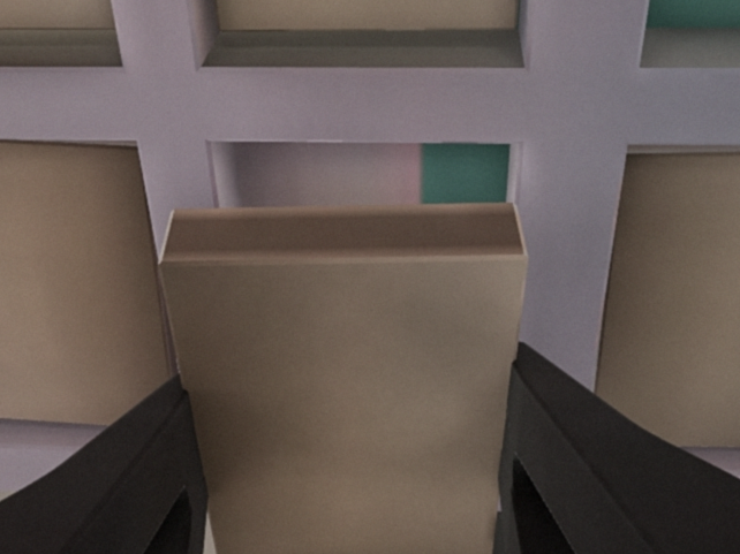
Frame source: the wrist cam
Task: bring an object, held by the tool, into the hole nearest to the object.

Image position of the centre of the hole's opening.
[367, 319]
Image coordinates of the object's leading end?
[349, 375]
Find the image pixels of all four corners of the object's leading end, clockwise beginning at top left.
[170, 206], [516, 200], [484, 502], [225, 506]
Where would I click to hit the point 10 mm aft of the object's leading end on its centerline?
[349, 434]
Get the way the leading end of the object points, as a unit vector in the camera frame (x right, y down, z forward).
[0.00, -0.66, 0.75]
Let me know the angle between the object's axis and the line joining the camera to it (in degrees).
45
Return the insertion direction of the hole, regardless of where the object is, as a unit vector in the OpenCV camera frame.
[0.08, -0.60, 0.80]
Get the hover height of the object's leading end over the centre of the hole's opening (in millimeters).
19.1
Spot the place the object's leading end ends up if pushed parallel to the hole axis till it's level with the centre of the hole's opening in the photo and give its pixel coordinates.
[360, 289]
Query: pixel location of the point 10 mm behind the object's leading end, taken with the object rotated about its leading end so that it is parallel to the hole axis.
[342, 429]
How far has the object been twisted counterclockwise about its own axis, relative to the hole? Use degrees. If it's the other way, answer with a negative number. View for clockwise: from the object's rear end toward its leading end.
-1
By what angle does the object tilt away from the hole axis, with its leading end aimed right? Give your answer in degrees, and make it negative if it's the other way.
-5
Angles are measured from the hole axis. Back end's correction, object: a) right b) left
b
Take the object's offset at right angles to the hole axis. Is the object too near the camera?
Yes
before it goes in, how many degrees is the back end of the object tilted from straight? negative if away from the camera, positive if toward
-4°
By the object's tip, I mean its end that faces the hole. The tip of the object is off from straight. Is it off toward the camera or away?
toward
